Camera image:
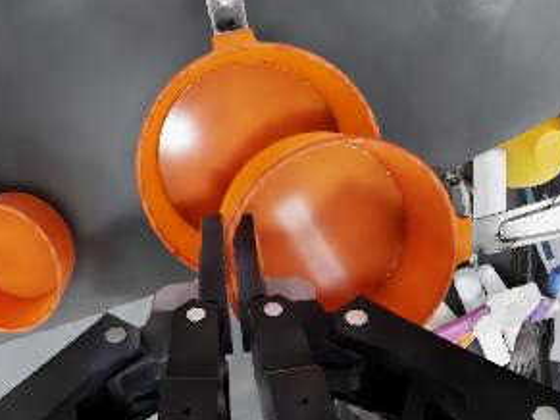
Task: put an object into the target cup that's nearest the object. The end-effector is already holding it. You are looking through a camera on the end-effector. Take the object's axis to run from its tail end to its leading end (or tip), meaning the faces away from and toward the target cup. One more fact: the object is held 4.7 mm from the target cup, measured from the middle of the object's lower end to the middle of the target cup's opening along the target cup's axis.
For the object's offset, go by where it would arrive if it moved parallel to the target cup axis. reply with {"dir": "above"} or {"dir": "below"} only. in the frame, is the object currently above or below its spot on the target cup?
{"dir": "below"}

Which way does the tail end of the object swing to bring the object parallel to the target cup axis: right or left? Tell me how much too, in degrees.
Left, 3 deg

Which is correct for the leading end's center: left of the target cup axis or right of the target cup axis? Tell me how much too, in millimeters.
Right, 18.2 mm

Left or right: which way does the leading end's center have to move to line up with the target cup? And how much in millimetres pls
Left, 18.2 mm

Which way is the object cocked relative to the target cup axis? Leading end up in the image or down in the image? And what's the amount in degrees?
Up, 2 deg
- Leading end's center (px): [317, 230]
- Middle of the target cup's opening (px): [263, 168]
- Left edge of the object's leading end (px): [216, 235]
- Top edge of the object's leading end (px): [318, 131]
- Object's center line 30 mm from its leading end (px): [344, 256]
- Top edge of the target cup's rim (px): [263, 47]
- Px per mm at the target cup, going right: 2.9
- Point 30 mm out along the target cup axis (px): [275, 182]
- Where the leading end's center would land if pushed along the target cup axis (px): [314, 227]
